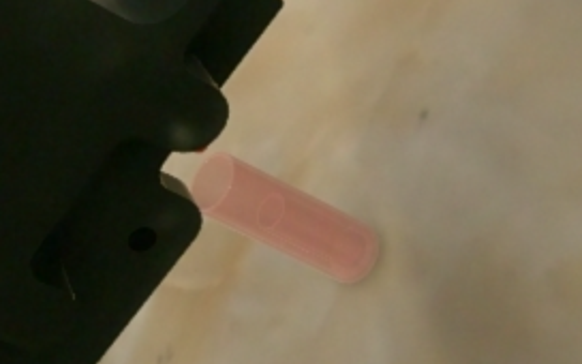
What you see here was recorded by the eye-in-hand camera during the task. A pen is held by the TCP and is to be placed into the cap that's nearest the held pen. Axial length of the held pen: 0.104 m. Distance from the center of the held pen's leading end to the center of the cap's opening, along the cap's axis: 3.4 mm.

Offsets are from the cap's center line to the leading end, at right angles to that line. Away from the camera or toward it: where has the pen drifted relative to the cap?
Away from it
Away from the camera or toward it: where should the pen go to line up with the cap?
Toward it
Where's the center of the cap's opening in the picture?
(211, 181)
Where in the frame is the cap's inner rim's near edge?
(226, 189)
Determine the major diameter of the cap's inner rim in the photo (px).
57
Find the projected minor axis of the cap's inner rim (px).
32
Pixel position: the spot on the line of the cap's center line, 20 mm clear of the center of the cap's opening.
(129, 141)
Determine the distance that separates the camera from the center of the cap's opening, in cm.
19.9 cm
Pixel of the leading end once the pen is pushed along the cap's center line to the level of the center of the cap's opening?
(219, 155)
